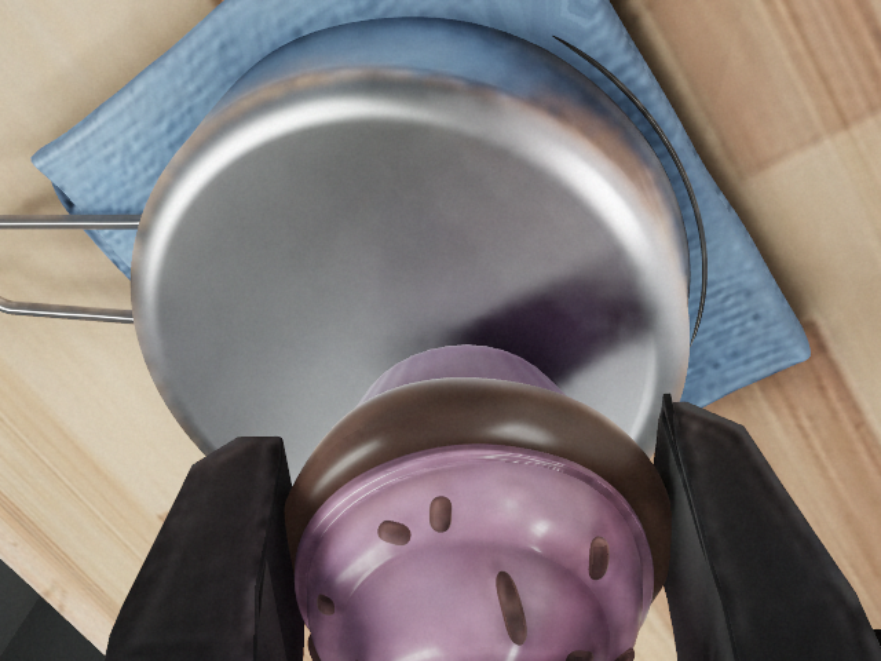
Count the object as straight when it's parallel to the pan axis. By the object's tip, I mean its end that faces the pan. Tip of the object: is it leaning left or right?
Left.
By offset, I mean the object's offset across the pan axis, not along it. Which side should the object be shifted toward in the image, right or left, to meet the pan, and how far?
Left, 12.4 mm
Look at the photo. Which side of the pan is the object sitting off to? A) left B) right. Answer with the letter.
B
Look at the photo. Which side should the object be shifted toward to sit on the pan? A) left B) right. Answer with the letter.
A
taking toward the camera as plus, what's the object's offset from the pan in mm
-1.4 mm
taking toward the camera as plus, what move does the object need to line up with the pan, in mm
+1.4 mm
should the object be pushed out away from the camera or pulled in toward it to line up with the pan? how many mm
pulled in toward the camera, 1.4 mm
